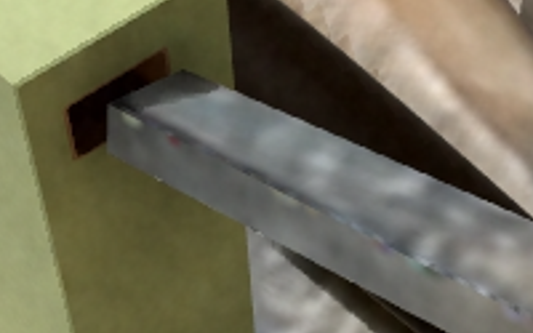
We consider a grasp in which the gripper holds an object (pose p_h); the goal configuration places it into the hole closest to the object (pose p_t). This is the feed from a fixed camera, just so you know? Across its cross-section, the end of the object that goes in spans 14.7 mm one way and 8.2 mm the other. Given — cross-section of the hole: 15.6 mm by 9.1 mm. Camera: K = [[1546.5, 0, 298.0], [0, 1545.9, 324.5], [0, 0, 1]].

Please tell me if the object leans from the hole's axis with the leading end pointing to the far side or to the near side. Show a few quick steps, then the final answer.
If it were straight, the object would be seen about 52° from end-on
It's seen about 57° from end-on
Its back end leans 57 - 52 = 5° to the far side, so its leading end points to the near side
Final answer: Near side
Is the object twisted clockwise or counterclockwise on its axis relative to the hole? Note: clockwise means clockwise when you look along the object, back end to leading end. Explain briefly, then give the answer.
Across its leading end, its midline runs from (140, 135) to (142, 81)
Matched to the hole, that would run from (145, 131) to (137, 85)
So it's rolled about 14° clockwise
Final answer: Clockwise
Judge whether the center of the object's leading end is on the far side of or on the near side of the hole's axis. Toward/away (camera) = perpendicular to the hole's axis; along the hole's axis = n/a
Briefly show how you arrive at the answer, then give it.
Leading end at (141, 108), hole at (120, 104)
Gap along the axis ≈ 2.3 mm
Pushed straight in, it lands at (130, 99)
Its miss has a component of 4.9 px to the far side
Scale that way ≈ 4.85 px/mm
Offset = 4.9 / 4.85 = 1.0 mm
Final answer: Far side
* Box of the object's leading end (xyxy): [106, 63, 175, 155]
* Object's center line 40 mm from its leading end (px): (398, 233)
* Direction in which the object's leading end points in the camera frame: [-0.81, -0.43, 0.41]
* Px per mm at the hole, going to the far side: 4.9
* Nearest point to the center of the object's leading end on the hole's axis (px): (131, 113)
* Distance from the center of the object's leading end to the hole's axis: 1.6 mm
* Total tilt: 12°
